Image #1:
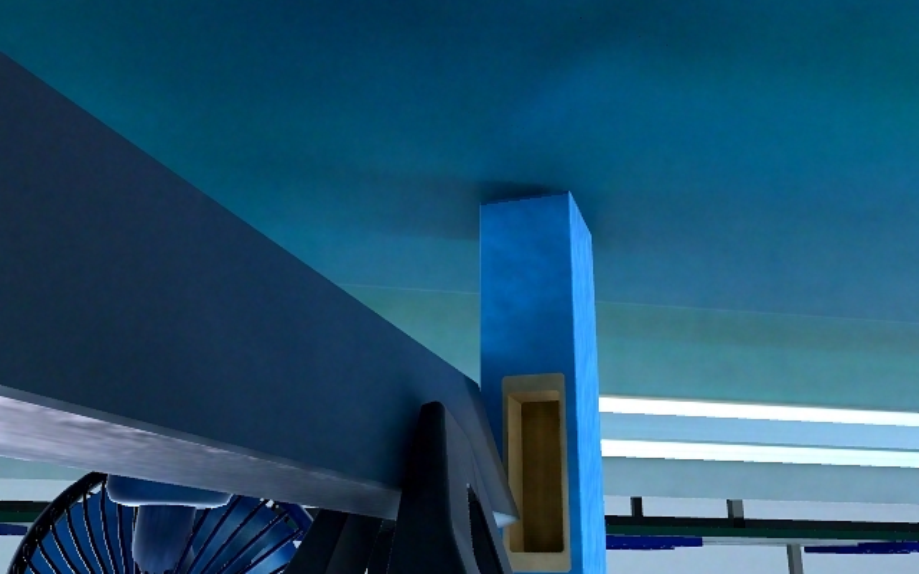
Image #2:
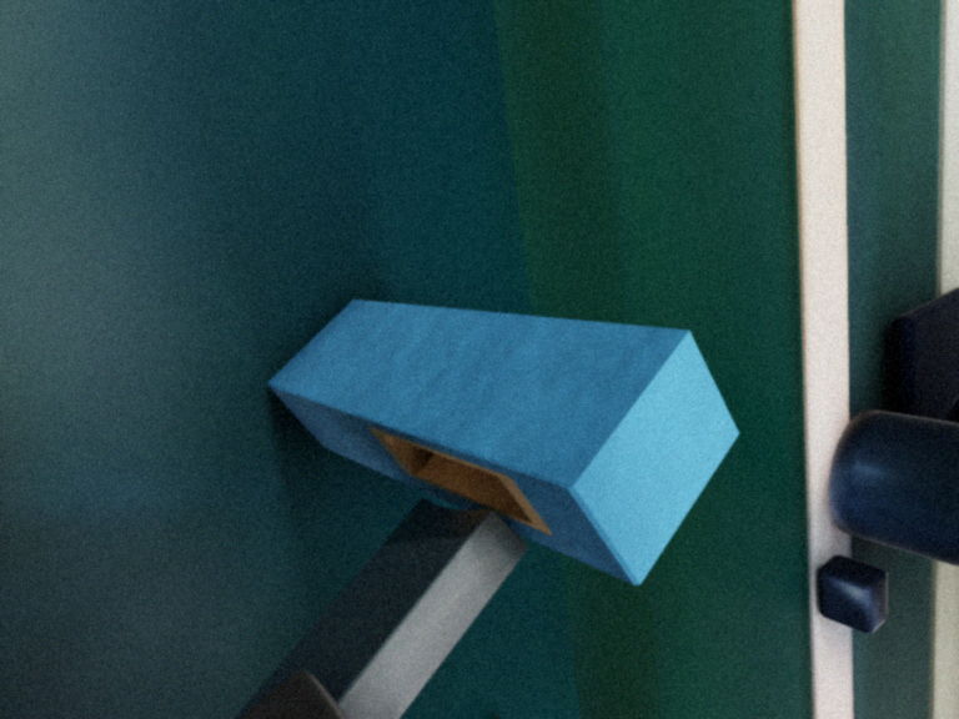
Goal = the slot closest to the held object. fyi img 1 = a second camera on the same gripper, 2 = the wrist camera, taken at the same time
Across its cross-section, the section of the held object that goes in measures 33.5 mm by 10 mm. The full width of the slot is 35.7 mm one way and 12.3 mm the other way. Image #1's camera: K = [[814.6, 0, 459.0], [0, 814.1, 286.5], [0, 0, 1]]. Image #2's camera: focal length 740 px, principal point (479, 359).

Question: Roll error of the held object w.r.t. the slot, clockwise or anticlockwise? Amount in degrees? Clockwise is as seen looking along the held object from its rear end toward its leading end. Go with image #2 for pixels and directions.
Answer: Anticlockwise, 18°
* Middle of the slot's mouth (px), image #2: (450, 475)
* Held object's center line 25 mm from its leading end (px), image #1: (441, 439)
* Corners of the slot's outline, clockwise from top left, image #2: (380, 433), (497, 476), (533, 524), (414, 474)
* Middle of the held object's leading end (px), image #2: (471, 519)

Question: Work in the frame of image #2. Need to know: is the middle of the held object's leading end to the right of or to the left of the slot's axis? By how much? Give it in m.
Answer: Right, 0.0080 m

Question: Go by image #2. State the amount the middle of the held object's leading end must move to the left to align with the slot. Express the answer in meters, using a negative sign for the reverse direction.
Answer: +0.0080
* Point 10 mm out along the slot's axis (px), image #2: (414, 518)
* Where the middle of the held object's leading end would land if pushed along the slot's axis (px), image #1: (480, 456)
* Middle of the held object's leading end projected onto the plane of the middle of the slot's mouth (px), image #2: (475, 514)
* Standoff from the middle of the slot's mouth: 0.0011 m
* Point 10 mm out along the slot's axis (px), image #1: (523, 464)
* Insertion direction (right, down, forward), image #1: [0.32, 0.31, 0.90]

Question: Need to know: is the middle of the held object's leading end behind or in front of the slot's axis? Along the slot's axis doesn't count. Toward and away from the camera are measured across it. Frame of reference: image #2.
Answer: Behind

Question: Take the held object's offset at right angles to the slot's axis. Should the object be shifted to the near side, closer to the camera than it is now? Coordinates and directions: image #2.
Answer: Yes
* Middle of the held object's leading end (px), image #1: (479, 456)

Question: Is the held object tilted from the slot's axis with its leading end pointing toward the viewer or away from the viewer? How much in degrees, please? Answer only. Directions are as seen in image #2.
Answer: Toward, 1°
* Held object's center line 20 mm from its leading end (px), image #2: (402, 604)
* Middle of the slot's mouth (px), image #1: (534, 469)
